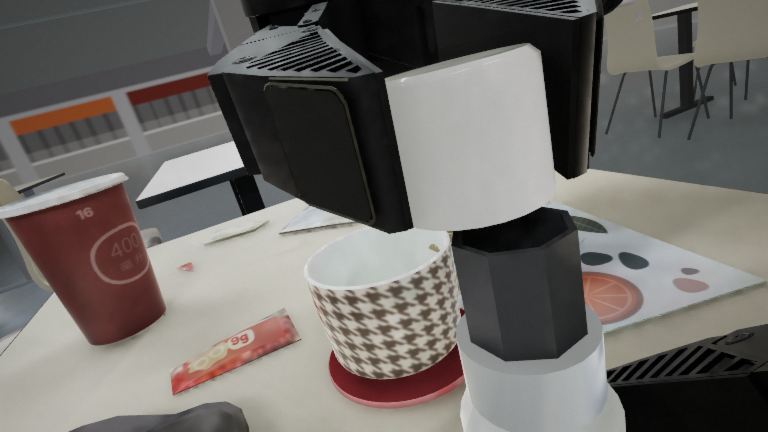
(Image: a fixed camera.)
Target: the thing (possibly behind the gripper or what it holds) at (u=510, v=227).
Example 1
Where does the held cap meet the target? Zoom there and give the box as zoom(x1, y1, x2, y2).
zoom(330, 10, 650, 330)
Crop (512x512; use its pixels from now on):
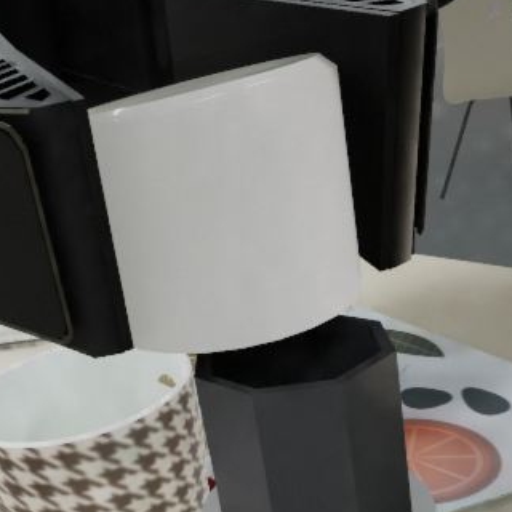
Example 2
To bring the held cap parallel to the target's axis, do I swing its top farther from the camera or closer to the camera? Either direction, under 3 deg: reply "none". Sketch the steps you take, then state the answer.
If it were straight, the held cap would be seen about 72° from end-on
It's seen about 70° from end-on
Its top leans 72 - 70 = 2° closer to the camera, so its leading end points farther from the camera
Answer: none
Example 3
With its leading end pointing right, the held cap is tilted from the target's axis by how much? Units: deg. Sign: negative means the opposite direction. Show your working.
Leading end at (230, 299)
20 mm back along its center line: (200, 136)
If it were straight, that would be at (201, 136)
The difference has a component of 1.2 px left
At about 9.0 px/mm, that's 1.2 / 9.0 = 0.1 mm
Its top leans asin(0.1 / 20) = 0° that way
Answer: 0
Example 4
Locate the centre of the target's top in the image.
(288, 348)
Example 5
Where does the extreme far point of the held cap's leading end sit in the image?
(227, 264)
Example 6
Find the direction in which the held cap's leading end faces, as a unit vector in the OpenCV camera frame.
[0.24, 0.91, 0.33]
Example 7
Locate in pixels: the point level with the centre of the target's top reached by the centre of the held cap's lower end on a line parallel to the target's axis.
(240, 357)
